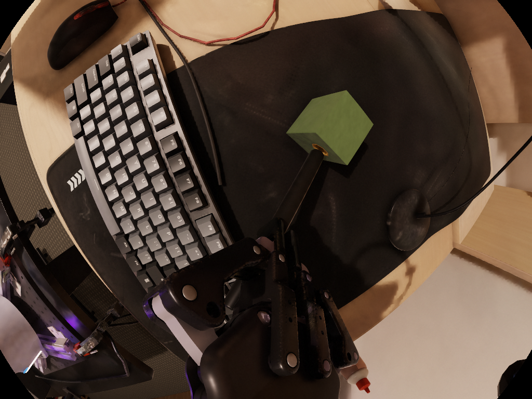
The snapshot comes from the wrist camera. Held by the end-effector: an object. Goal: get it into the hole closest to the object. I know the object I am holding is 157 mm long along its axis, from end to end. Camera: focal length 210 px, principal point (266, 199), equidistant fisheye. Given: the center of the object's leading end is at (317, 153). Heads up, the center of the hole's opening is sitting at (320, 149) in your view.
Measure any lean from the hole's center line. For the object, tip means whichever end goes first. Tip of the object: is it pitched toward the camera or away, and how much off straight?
Away, 26°
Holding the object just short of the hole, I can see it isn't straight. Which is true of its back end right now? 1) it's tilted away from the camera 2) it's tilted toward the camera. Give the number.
2
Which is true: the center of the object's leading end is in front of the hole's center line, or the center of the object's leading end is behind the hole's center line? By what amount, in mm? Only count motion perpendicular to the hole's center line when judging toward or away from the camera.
Can't tell exactly from this view: probably between 1.0 mm behind and 15.0 mm behind. A closer look or another angle would help.
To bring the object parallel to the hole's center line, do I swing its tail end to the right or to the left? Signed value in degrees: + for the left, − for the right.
6
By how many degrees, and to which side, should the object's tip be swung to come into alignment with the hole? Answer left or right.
6 degrees, right
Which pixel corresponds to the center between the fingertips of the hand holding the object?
(277, 232)
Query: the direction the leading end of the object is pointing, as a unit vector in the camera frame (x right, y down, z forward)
[0.48, -0.78, 0.39]
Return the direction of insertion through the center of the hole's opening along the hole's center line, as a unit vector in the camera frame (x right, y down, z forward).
[0.59, -0.81, -0.05]
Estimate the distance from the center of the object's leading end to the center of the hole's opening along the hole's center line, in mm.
3.7 mm
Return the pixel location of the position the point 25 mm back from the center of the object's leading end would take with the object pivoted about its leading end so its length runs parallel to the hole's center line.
(303, 173)
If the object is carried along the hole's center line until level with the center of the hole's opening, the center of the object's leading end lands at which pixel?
(319, 150)
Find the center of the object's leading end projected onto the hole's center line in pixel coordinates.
(318, 152)
